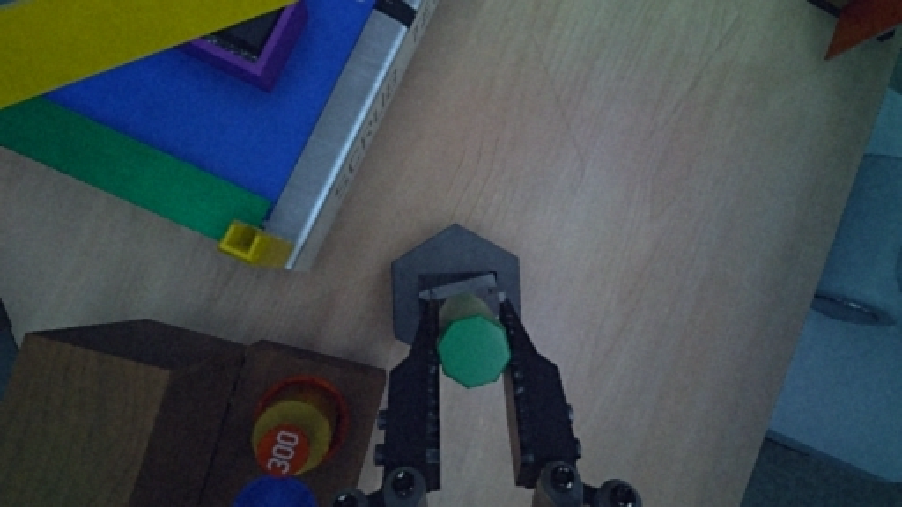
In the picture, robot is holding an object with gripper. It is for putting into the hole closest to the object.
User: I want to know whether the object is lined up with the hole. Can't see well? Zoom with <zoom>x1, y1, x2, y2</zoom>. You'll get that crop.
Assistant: <zoom>430, 180, 650, 400</zoom>
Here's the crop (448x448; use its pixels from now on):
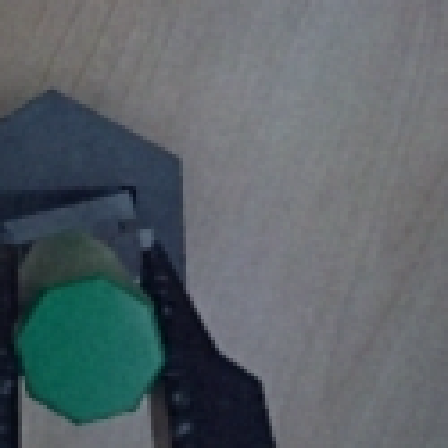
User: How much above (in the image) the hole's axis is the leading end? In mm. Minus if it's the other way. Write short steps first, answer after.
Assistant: Leading end at (63, 253), hole at (58, 238)
Gap along the axis ≈ 4.9 mm
Pushed straight in, it lands at (60, 252)
Its miss has a component of 14.0 px down in the image
Scale that way ≈ 3.8 px/mm
Offset = 14.0 / 3.8 = 3.7 mm
Final answer: -3.7
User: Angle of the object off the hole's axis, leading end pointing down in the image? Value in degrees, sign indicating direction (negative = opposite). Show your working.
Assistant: Leading end at (63, 253)
50 mm back along its center line: (71, 281)
If it were straight, that would be at (103, 268)
The difference has a component of 13.0 px down in the image
At about 4.86 px/mm, that's 13.0 / 4.86 = 2.7 mm
Its rear end leans asin(2.7 / 50) = 3° that way, so its leading end points up in the image
Final answer: -3
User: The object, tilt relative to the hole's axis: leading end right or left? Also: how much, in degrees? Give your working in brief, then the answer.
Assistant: Leading end at (63, 253)
50 mm back along its center line: (71, 281)
If it were straight, that would be at (103, 268)
The difference has a component of 30.8 px left
At about 4.76 px/mm, that's 30.8 / 4.76 = 6.5 mm
Its rear end leans asin(6.5 / 50) = 7° that way, so its leading end points right
Final answer: right, 7 deg
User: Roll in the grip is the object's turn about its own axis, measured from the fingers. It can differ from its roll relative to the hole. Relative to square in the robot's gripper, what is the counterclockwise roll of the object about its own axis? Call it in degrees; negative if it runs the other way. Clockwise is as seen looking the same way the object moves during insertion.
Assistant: 13
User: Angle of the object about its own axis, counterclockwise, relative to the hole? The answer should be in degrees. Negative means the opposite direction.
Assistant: 12
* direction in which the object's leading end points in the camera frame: [-0.02, -0.01, 1.00]
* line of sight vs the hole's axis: 10 deg
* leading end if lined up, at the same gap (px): (61, 239)
